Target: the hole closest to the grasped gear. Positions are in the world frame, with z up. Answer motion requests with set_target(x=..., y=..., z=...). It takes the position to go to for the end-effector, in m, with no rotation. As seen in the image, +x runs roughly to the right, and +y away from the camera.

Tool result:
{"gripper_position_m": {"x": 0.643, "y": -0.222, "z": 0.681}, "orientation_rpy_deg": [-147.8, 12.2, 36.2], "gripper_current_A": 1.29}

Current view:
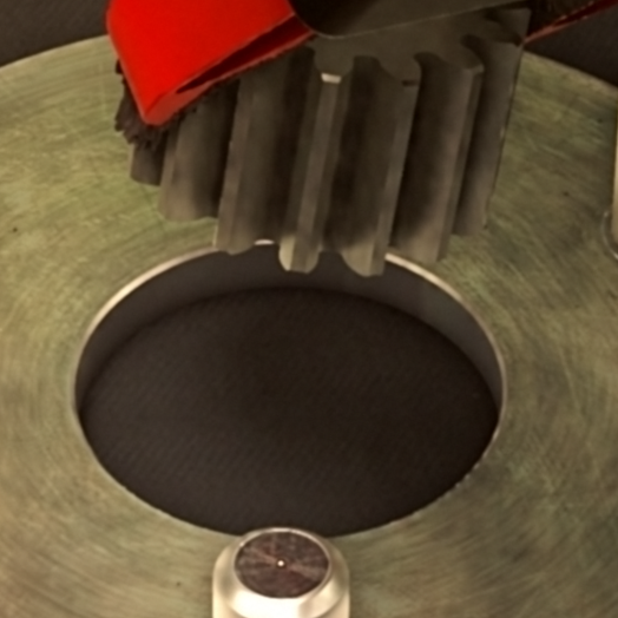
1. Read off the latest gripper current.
1.29 A
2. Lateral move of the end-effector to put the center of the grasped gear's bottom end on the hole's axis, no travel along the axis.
set_target(x=0.641, y=-0.224, z=0.681)
